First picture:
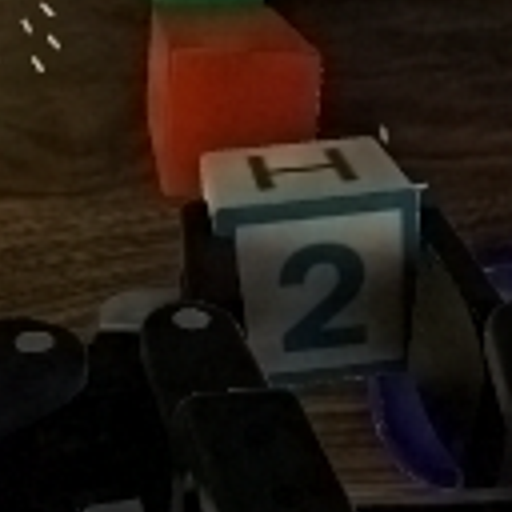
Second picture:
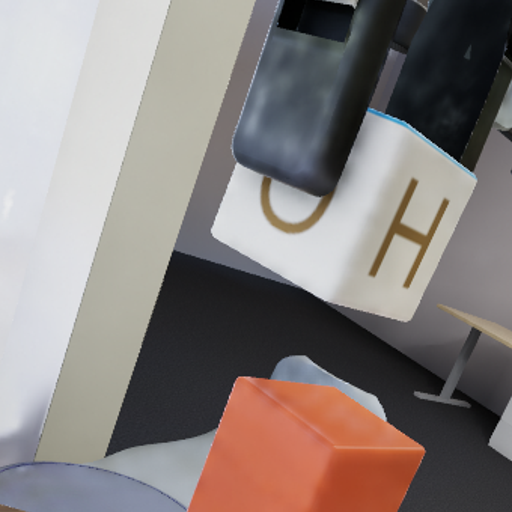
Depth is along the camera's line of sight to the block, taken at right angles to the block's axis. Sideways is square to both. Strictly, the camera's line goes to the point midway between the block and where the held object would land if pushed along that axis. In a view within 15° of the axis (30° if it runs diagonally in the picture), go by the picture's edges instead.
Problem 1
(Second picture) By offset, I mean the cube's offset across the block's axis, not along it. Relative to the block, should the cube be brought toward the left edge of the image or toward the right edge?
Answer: It should be brought toward the right edge.
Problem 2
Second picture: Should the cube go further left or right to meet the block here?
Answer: right
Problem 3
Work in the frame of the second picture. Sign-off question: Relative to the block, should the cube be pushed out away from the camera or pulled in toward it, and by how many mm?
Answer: In toward the camera, 3 mm
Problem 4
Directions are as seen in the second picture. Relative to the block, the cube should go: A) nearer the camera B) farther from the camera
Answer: A
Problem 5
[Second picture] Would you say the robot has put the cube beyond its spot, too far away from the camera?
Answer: Yes
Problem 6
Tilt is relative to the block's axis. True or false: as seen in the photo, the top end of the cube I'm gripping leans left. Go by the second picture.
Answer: False
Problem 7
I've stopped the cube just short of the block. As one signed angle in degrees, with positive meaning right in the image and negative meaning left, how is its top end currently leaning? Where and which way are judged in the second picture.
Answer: 2°
